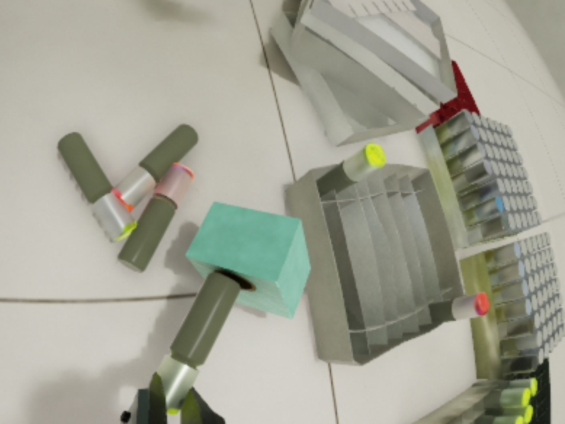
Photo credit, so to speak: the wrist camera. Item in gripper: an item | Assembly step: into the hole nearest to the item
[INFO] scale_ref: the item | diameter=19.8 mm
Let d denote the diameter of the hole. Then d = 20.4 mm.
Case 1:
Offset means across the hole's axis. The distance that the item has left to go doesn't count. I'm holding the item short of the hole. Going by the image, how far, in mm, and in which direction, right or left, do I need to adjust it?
5 mm, right

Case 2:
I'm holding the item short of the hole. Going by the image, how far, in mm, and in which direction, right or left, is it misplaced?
5 mm, left

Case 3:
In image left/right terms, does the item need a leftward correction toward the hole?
No
